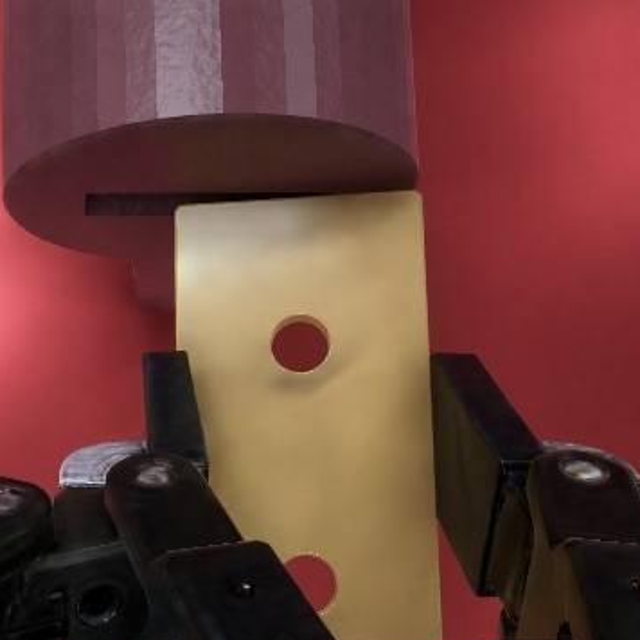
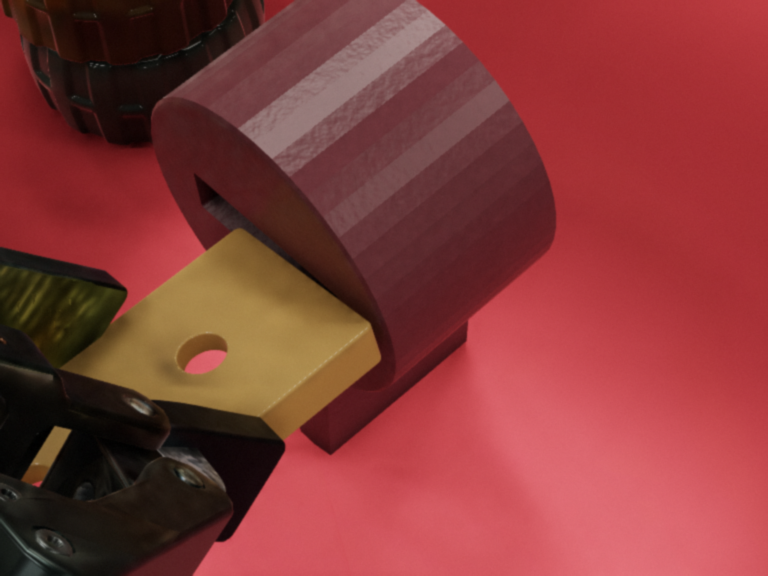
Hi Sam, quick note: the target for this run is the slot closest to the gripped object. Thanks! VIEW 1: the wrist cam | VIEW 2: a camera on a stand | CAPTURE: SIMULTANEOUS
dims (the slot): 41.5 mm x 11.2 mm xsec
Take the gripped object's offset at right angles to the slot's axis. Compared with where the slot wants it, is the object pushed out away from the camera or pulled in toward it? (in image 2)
Pulled in

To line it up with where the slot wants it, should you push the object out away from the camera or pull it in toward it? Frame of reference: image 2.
Push out

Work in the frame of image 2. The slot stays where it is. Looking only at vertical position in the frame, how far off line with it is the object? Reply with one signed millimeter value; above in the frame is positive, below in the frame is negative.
-10.8 mm
